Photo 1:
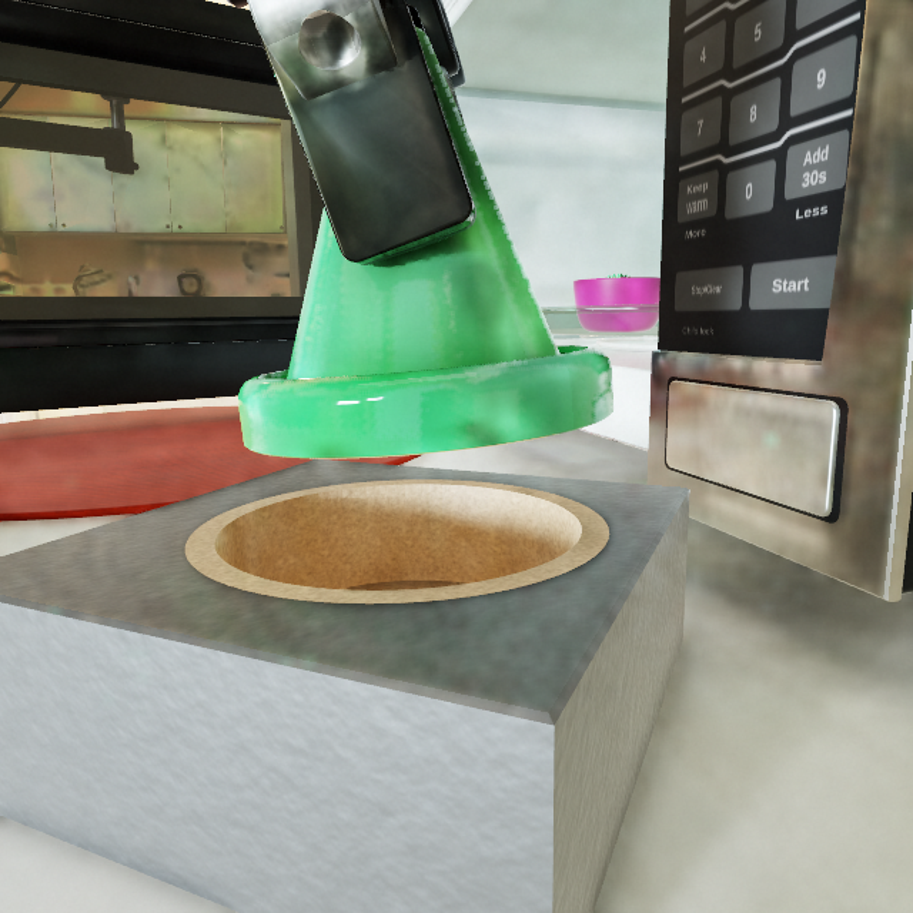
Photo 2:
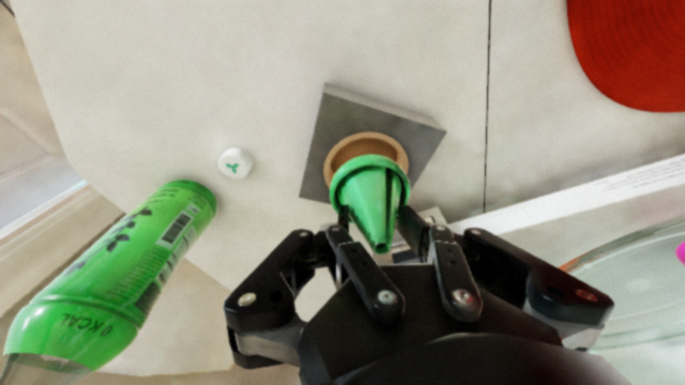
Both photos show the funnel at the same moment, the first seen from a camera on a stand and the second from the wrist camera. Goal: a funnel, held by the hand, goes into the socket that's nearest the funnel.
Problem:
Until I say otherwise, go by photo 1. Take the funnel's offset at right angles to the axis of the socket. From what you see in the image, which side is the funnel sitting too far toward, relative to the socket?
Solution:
The right
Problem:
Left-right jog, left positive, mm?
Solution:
6 mm
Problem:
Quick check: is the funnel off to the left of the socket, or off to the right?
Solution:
It's off to the right.
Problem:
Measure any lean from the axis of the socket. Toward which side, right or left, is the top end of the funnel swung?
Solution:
left
